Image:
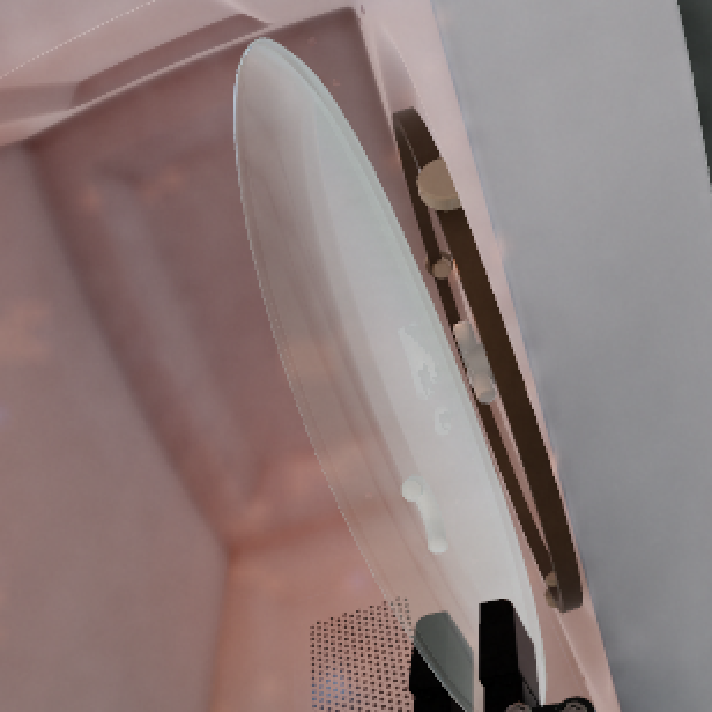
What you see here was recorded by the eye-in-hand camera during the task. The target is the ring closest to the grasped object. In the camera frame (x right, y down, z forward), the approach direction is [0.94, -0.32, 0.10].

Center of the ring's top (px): (470, 365)
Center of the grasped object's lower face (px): (437, 374)
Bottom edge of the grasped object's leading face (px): (547, 648)
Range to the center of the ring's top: 23.3 cm
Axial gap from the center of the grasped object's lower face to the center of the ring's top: 12.0 mm
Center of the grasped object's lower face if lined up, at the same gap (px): (438, 376)
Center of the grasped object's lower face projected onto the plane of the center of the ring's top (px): (471, 363)
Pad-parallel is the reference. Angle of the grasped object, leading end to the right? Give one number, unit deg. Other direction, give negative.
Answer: 80.8
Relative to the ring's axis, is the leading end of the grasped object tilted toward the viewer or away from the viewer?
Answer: Toward
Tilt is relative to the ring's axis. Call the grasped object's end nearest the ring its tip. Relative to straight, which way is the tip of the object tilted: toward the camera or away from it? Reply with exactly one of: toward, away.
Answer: toward
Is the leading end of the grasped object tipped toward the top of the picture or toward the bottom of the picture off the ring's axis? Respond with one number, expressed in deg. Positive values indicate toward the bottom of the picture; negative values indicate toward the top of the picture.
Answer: -2.2
